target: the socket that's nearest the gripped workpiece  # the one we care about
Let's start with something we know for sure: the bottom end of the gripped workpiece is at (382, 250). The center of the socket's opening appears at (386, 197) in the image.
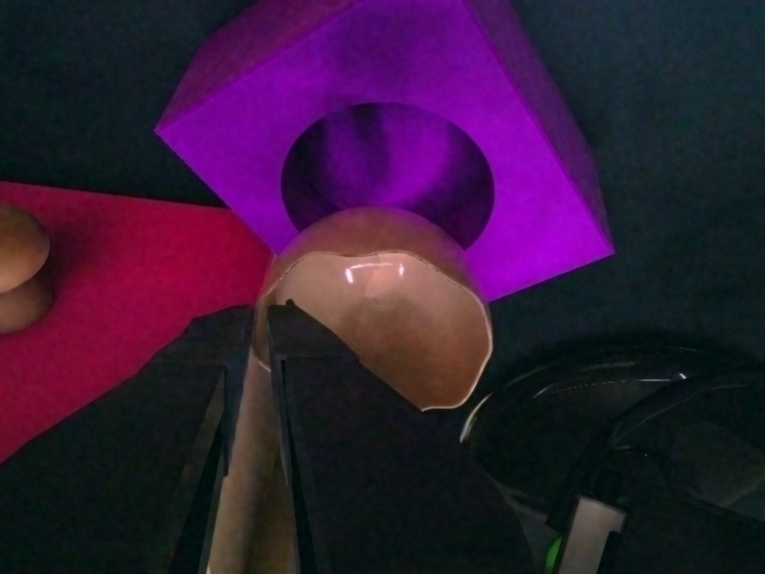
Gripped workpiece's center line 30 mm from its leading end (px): (370, 348)
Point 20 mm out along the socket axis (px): (379, 261)
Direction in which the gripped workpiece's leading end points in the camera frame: [0.07, -0.64, 0.76]
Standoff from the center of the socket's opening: 4 mm
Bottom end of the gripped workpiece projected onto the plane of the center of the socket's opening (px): (383, 237)
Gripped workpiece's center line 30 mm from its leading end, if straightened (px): (369, 357)
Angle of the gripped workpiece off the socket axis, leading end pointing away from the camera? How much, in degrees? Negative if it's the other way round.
4.5
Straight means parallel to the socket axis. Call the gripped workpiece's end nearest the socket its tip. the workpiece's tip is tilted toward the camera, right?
no
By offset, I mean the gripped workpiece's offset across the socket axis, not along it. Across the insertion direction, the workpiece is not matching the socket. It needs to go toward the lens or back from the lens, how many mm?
Toward the lens, 11 mm.
